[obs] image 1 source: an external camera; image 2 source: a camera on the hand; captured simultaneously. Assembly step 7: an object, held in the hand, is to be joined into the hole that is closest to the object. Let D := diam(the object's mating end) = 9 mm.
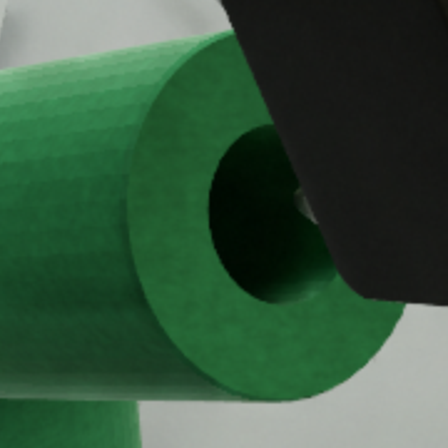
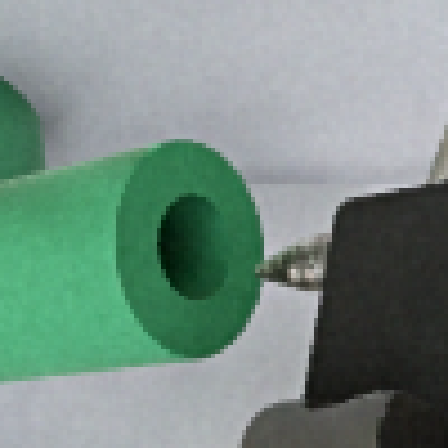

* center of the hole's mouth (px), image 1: [282, 214]
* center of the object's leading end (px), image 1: [300, 199]
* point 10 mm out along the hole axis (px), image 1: [361, 208]
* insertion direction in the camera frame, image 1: [-0.67, -0.02, 0.74]
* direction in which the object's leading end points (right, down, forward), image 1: [-0.63, -0.10, 0.77]
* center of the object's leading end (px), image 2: [257, 272]
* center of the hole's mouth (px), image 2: [195, 246]
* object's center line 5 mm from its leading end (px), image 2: [288, 267]
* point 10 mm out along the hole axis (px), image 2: [251, 236]
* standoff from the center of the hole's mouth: 8.9 mm
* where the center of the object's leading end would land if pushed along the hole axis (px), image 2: [208, 280]
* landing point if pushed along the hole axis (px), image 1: [230, 205]
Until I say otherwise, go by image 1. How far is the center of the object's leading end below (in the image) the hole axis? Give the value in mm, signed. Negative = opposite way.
-1.1
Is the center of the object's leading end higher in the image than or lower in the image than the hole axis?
higher
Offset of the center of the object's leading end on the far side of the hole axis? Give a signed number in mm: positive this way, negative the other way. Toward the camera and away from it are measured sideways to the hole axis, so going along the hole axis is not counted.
-5.0
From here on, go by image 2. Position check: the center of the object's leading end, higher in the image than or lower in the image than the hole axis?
lower
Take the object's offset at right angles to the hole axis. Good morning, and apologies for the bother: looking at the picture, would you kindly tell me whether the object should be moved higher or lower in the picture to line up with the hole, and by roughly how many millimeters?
Higher, by 4.8 mm
